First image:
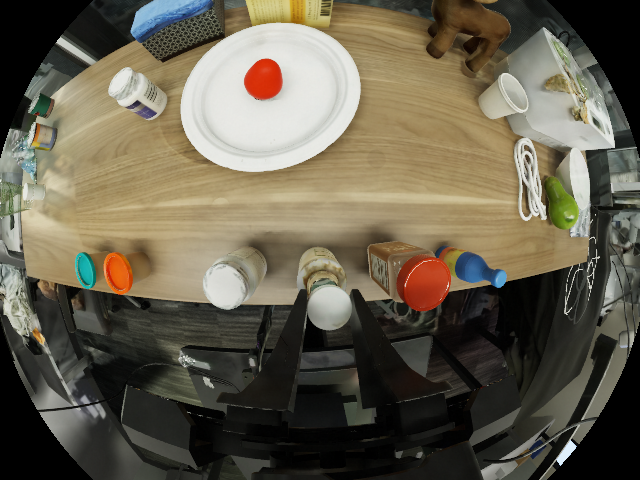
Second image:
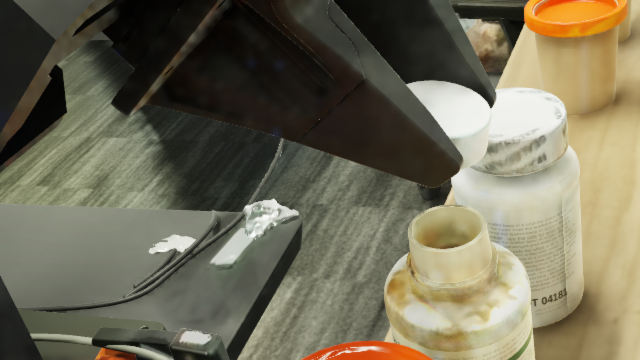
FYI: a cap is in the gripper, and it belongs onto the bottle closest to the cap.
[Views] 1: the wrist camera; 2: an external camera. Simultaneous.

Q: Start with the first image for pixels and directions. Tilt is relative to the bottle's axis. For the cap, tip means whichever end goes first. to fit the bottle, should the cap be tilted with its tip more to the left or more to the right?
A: right
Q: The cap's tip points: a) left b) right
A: a
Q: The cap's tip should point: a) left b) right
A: b
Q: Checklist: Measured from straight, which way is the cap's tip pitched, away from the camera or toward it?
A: The tip is pitched 14° away from the camera.
